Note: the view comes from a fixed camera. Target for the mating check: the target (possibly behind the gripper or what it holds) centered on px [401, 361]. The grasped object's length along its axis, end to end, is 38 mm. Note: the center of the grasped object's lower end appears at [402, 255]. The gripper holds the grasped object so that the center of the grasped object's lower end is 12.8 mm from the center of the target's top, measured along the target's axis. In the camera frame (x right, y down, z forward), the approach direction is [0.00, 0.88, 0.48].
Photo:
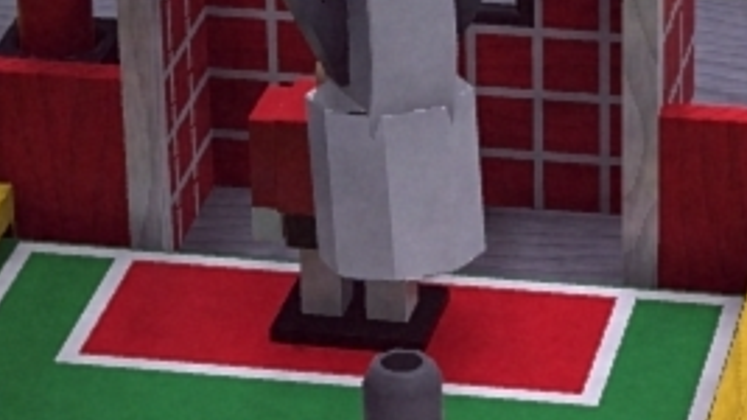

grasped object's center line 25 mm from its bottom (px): [384, 23]
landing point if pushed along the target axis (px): [405, 364]
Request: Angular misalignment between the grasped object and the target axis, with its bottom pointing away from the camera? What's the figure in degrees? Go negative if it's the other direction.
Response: -8
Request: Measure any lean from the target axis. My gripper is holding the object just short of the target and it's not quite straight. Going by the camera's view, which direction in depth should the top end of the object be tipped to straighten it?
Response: Toward the camera
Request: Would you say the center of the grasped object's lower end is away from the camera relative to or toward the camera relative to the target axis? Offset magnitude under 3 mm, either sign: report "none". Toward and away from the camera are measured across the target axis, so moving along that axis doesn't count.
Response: none
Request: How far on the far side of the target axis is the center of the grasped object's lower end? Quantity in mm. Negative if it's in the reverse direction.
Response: -0.6
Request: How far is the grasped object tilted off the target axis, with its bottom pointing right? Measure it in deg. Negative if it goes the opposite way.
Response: 3
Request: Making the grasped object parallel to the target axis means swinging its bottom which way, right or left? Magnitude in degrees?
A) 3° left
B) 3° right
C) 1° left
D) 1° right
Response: A
